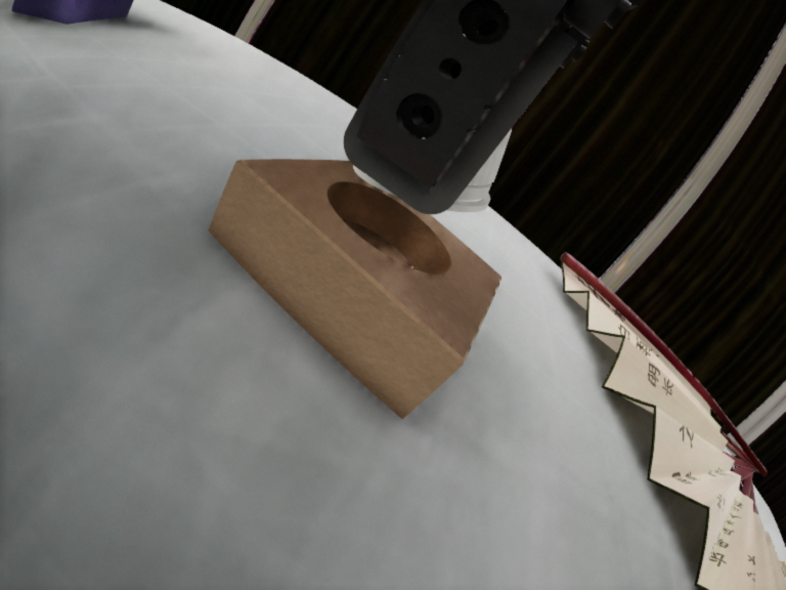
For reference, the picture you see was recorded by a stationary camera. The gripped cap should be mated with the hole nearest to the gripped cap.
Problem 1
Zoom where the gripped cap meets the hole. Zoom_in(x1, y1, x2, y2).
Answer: zoom_in(240, 70, 530, 360)
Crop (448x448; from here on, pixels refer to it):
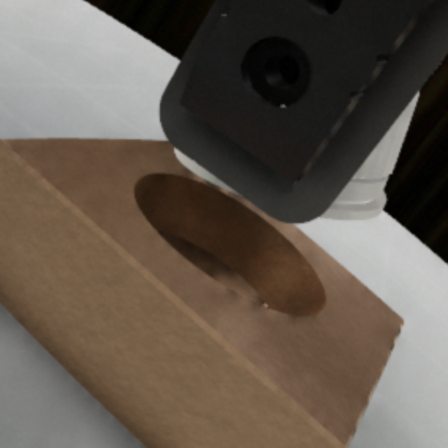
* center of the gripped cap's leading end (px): [280, 171]
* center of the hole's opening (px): [234, 236]
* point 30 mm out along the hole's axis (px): [355, 73]
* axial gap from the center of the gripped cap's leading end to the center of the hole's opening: 12.2 mm
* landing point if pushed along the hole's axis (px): [233, 235]
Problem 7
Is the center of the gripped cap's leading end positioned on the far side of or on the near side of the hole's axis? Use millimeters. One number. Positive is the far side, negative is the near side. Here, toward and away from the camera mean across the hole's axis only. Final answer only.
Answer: 0.5
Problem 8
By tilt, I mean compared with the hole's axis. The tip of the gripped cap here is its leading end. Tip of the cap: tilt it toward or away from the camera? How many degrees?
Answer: Toward, 6°
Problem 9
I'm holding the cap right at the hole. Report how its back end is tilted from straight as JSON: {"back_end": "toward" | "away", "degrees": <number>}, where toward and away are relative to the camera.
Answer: {"back_end": "toward", "degrees": 6}
